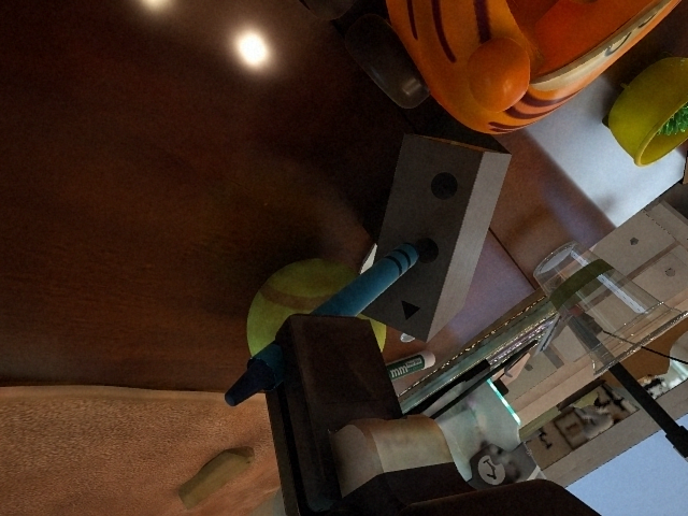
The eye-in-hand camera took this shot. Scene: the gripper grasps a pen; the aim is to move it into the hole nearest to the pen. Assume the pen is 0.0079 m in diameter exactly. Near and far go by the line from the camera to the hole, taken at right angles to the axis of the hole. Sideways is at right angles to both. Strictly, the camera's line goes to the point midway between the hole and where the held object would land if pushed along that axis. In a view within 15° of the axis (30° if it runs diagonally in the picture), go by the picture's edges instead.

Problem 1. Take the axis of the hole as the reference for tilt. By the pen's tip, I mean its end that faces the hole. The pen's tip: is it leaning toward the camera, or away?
toward

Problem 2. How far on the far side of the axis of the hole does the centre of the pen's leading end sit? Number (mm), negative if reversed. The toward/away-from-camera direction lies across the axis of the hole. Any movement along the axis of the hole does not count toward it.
4

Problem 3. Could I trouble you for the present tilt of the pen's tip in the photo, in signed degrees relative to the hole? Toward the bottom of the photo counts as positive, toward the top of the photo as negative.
-8°

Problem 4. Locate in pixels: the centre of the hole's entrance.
(425, 250)

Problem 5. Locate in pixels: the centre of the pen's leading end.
(408, 252)

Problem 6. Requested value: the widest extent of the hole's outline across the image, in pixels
26

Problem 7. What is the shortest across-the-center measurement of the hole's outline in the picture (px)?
24

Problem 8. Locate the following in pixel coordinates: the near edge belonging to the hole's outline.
(437, 245)

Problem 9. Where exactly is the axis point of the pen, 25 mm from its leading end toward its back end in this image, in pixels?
(372, 282)

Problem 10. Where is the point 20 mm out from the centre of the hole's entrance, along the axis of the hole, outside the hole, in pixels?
(402, 261)

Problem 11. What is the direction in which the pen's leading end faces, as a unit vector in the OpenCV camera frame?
[0.52, -0.35, 0.78]

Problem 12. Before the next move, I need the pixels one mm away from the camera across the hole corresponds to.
2.8

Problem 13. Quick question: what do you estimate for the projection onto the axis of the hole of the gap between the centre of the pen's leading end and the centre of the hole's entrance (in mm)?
4

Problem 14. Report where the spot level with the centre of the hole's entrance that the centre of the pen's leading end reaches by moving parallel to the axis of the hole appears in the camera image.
(412, 251)

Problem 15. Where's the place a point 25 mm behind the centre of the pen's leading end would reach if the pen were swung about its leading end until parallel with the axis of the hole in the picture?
(375, 267)

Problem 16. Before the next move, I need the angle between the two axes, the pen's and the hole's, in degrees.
11
